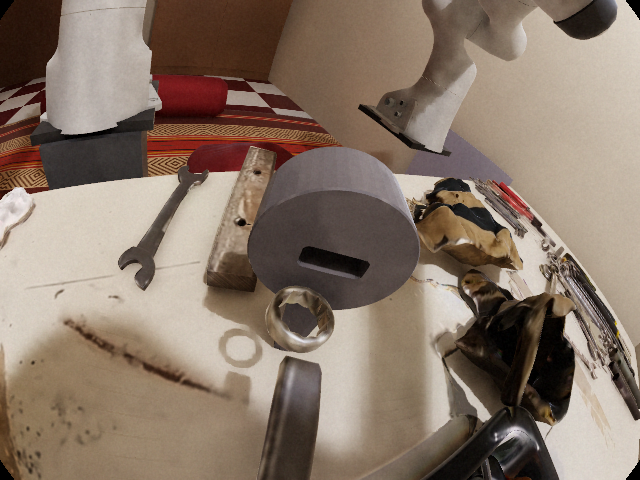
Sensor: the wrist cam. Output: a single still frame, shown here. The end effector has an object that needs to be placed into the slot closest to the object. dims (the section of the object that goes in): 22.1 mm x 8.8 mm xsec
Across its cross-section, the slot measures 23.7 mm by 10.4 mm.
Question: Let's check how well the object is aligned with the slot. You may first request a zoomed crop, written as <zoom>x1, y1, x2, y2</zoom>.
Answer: <zoom>140, 180, 440, 480</zoom>
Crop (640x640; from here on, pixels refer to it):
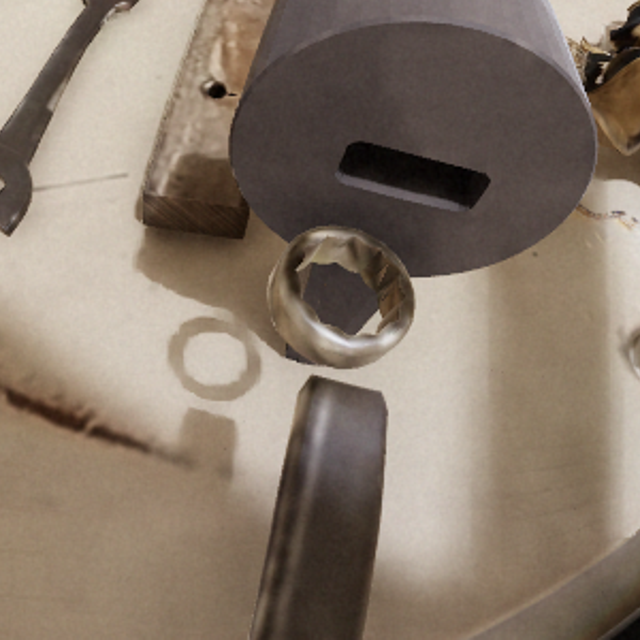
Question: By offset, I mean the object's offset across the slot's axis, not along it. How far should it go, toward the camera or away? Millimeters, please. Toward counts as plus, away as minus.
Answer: +9 mm
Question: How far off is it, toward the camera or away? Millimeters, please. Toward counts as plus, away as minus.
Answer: -9 mm
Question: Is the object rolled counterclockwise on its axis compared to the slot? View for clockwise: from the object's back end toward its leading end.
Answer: No
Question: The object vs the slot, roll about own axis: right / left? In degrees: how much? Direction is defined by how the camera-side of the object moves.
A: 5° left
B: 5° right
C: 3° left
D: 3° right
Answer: B
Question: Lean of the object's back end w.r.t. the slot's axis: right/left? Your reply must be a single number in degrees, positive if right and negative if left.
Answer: -5
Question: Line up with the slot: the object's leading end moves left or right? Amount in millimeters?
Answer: Right, 9 mm
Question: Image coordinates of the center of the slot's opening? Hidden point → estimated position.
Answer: (413, 179)
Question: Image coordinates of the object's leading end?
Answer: (352, 239)
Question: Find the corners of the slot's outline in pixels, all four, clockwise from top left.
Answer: (350, 137), (495, 175), (468, 214), (332, 181)
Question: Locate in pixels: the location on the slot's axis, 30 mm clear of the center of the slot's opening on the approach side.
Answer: (413, 355)
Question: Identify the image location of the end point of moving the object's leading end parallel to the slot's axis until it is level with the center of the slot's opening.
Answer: (354, 214)
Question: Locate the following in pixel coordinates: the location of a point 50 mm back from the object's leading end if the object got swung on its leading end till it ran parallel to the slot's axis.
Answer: (327, 558)
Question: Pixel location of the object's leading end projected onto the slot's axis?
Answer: (413, 205)
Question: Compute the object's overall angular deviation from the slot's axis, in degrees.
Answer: 5°
